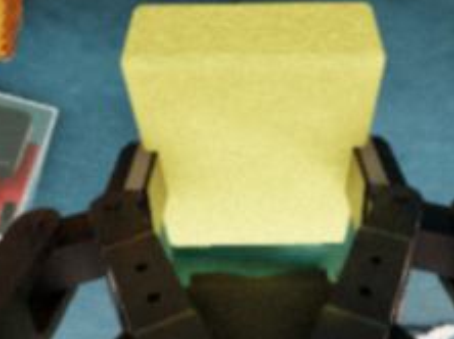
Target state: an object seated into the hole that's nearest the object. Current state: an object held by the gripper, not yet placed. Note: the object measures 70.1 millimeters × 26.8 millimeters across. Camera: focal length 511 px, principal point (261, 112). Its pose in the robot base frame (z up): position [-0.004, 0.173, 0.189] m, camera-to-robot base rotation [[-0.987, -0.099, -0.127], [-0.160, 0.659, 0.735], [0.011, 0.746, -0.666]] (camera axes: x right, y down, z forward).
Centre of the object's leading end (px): (257, 217)
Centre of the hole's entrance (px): (253, 271)
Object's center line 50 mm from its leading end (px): (255, 140)
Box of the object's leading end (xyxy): [170, 190, 344, 247]
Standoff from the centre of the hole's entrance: 25.0 mm
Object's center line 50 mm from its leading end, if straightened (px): (279, 144)
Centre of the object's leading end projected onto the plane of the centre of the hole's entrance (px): (248, 246)
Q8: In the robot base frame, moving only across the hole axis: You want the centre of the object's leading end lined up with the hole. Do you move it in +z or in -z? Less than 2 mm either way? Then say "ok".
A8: +z
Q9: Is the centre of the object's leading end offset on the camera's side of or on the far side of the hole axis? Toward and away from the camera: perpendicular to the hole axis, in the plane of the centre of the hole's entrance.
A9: Far side
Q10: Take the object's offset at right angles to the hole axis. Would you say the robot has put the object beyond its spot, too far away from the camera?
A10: Yes
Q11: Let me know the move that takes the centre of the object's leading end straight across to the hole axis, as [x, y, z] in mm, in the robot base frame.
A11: [-2.1, 0.0, 11.9]
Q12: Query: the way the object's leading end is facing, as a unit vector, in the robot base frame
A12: [-0.16, 0.99, 0.03]
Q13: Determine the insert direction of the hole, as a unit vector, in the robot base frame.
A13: [0.00, 1.00, 0.00]
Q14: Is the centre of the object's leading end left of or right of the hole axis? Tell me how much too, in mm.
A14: Left, 5.4 mm
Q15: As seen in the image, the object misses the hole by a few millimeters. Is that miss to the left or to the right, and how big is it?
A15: To the left, 5.4 mm
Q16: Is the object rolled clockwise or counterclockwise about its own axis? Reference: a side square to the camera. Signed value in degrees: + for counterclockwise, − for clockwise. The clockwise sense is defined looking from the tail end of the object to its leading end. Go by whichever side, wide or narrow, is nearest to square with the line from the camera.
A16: 0
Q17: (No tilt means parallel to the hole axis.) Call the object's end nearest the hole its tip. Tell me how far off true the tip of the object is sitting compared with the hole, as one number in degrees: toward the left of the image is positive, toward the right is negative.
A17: -10°
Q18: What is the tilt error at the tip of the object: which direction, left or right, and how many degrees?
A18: Right, 10°
